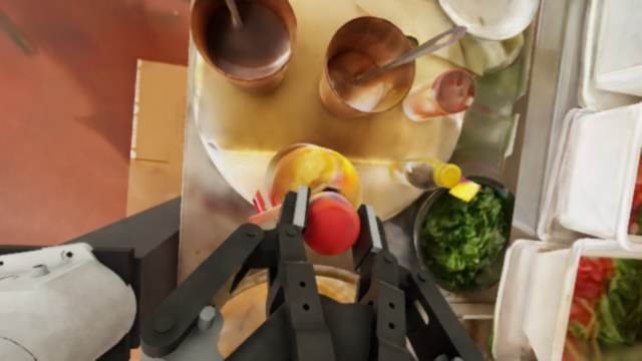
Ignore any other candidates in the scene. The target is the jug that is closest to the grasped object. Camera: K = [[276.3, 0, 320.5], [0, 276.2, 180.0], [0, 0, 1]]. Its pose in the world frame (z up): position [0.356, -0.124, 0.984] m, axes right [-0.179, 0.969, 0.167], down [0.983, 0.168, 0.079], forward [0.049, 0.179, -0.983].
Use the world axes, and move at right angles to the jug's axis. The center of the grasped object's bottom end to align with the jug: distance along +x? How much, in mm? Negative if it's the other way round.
-4

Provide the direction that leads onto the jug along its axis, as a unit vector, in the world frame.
[0.00, 0.00, -1.00]

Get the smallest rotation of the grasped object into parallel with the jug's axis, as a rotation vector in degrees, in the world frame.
[-1, -7, 0]

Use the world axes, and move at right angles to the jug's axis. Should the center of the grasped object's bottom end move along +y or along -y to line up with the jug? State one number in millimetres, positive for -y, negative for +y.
-9

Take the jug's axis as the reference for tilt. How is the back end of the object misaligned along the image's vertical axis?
Tilted down

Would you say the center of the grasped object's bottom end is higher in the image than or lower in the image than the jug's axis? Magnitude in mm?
Lower, 3 mm

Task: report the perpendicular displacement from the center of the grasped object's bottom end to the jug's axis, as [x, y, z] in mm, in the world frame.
[-4.4, 9.2, 0.0]
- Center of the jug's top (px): (330, 204)
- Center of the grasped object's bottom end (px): (326, 217)
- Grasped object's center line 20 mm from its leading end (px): (331, 228)
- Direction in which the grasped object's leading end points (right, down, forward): [-0.13, -0.20, 0.97]
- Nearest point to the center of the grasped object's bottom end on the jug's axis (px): (340, 212)
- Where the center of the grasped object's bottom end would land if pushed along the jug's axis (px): (317, 207)
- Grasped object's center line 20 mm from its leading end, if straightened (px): (332, 224)
